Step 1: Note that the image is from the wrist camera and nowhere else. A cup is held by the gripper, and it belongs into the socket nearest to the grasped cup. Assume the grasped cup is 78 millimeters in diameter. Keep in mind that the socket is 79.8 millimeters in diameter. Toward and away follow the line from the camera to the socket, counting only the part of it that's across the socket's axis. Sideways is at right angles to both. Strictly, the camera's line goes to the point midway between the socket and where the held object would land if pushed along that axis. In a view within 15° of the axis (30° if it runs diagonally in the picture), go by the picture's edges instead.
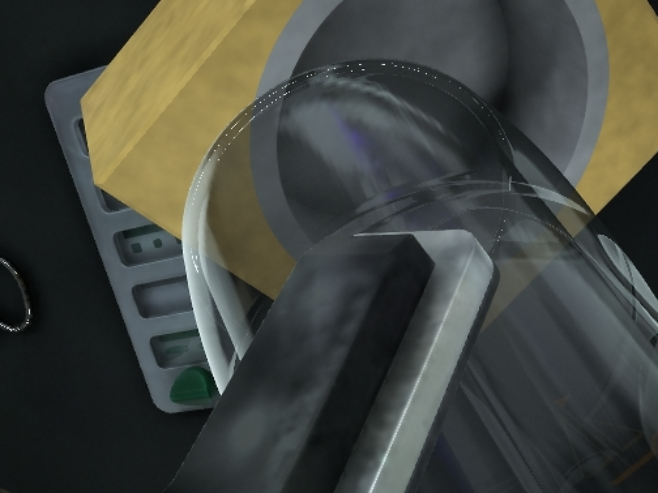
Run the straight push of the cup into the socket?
No. Swing the cup's tail end 5° toward the top of the picture, pivoting on its leading end. Move the cup 29 mm toward the top of the picture and 5 mm to the far side. Then slide it straight in.
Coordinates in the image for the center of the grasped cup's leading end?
(355, 226)
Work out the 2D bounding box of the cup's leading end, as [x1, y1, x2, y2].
[182, 57, 513, 361]
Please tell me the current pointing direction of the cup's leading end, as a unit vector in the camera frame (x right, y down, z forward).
[-0.26, -0.51, 0.82]
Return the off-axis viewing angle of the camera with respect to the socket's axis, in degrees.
34
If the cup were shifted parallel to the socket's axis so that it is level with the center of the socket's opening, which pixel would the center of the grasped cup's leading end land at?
(343, 211)
